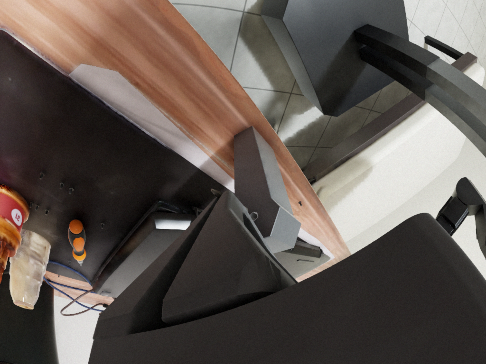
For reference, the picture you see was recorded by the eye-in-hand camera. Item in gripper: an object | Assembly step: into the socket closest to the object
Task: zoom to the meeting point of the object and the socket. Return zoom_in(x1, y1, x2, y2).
zoom_in(190, 160, 290, 260)
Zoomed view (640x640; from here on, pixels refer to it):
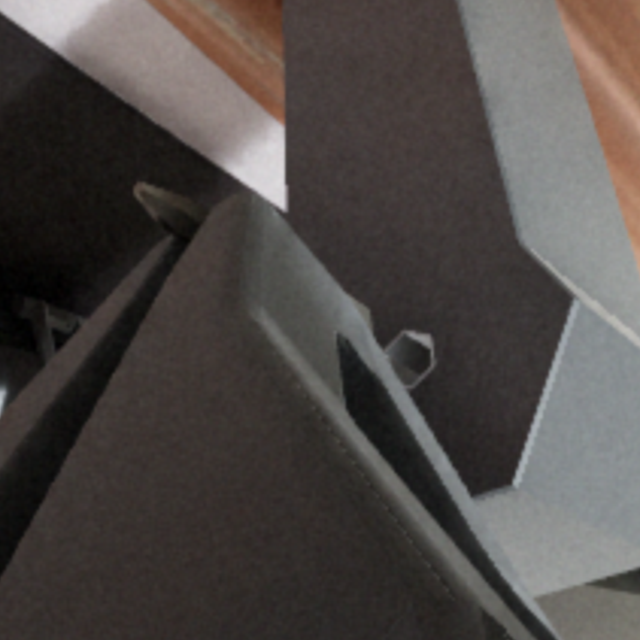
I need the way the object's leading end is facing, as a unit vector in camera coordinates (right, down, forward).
[0.54, 0.45, 0.71]
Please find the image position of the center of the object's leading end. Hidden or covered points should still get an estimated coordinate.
(351, 328)
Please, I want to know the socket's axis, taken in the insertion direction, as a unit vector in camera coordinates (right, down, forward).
[0.55, 0.42, 0.72]
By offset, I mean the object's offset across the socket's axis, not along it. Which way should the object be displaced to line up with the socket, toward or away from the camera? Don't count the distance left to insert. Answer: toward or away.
toward
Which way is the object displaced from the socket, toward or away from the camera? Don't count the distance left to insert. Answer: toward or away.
away
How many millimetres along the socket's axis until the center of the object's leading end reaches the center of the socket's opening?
5.7 mm
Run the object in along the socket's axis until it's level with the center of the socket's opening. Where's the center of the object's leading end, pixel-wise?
(387, 349)
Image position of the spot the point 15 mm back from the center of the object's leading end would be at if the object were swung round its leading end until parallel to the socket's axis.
(244, 264)
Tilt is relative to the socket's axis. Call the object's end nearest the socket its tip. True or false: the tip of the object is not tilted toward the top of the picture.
True
